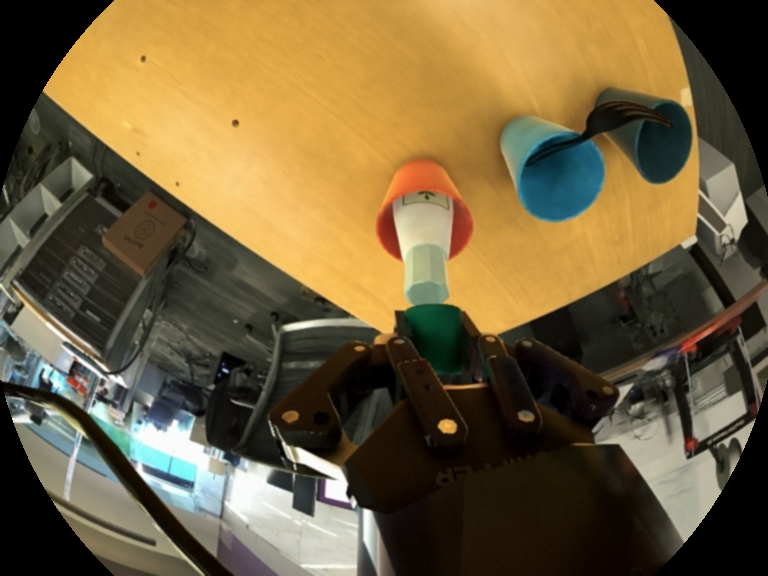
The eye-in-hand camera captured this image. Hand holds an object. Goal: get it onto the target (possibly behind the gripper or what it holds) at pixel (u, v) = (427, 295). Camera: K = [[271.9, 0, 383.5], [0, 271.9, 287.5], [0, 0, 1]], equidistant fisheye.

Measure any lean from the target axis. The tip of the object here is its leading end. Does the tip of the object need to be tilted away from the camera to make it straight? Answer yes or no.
yes

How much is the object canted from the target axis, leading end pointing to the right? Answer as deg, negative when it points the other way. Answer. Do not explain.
1
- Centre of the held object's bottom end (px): (433, 310)
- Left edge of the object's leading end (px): (404, 310)
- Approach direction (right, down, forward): [0.07, -0.76, 0.65]
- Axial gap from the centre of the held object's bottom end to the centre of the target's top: 12.1 mm
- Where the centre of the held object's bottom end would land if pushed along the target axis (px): (432, 294)
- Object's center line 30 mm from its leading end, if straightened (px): (434, 355)
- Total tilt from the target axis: 22°
